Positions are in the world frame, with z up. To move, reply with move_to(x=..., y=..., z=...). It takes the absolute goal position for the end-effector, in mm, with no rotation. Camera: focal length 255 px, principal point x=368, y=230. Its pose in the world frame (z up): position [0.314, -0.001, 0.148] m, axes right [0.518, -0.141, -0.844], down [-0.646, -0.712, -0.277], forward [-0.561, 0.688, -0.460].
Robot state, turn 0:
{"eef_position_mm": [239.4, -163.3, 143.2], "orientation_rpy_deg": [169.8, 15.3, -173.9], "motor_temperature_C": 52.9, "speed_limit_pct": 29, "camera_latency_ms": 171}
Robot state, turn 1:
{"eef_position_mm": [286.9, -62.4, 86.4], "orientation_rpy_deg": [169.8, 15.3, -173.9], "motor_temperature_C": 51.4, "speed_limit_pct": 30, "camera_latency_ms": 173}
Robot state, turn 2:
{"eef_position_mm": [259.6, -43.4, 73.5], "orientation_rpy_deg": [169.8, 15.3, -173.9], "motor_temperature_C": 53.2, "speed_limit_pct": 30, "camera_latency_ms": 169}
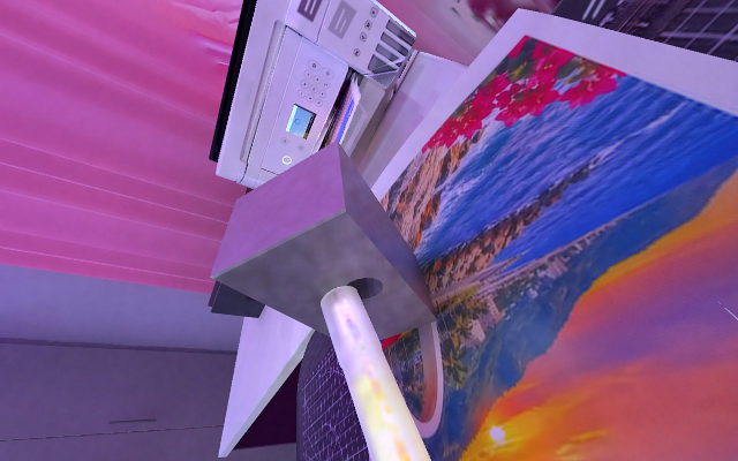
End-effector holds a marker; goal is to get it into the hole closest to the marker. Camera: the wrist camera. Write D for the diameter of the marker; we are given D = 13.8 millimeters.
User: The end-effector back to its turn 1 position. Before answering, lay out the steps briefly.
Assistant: Now at [259.6, -43.4, 73.5]
Move by [27.3, -19.0, 12.9]
x: 259.6 + 27.3 = 286.9
y: -43.4 - 19.0 = -62.4
z: 73.5 + 12.9 = 86.4
=> move_to(x=286.9, y=-62.4, z=86.4)

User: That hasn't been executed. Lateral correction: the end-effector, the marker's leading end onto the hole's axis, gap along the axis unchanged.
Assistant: move_to(x=263.7, y=-43.4, z=64.9)
